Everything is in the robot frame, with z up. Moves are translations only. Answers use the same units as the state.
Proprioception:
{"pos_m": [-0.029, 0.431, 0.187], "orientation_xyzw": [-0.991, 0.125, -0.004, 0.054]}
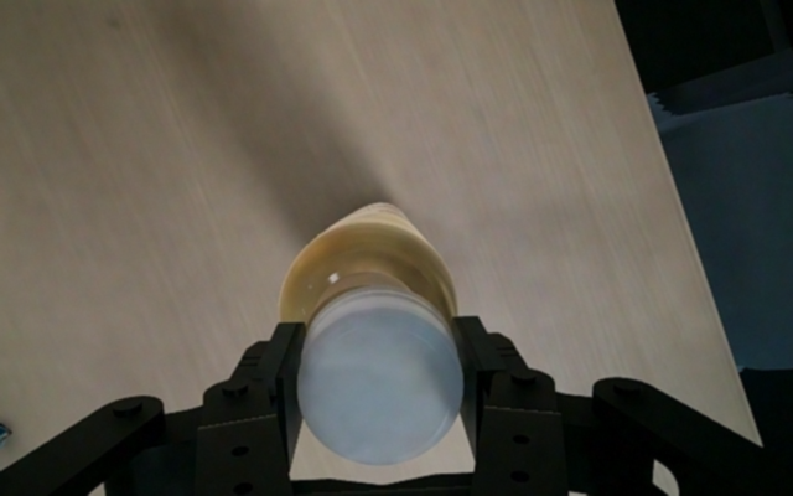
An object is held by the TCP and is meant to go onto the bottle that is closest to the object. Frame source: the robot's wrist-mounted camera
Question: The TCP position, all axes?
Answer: [-0.029, 0.431, 0.187]
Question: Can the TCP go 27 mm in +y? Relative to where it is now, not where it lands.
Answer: [0.000, 0.027, 0.000]
